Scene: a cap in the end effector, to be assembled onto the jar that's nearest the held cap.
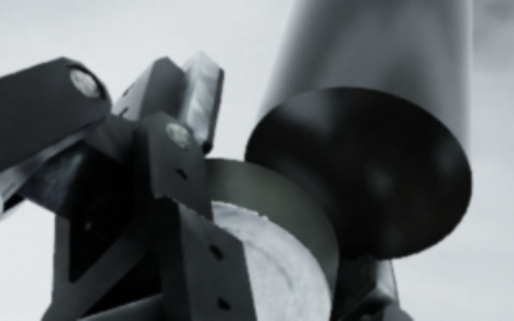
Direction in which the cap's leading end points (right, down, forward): [0.20, -0.48, 0.85]

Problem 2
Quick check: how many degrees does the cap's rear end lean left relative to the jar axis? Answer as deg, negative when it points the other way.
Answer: 0
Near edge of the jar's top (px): (379, 90)

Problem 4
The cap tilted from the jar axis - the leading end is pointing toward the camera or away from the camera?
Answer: Away

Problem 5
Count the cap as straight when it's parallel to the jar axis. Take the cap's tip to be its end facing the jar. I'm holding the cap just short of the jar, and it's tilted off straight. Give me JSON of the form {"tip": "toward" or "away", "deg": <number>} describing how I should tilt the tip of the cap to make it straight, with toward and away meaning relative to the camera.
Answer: {"tip": "toward", "deg": 3}
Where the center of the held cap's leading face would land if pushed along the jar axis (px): (234, 232)

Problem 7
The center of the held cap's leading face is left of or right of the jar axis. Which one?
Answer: Left

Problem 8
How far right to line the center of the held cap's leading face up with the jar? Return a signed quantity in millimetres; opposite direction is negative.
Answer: +19.3
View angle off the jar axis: 42 degrees

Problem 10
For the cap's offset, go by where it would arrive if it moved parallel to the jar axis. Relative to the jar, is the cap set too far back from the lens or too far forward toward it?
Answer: Too far back from the lens, 20.4 mm.

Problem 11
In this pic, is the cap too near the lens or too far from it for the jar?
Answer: Too far
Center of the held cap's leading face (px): (231, 244)
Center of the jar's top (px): (355, 179)
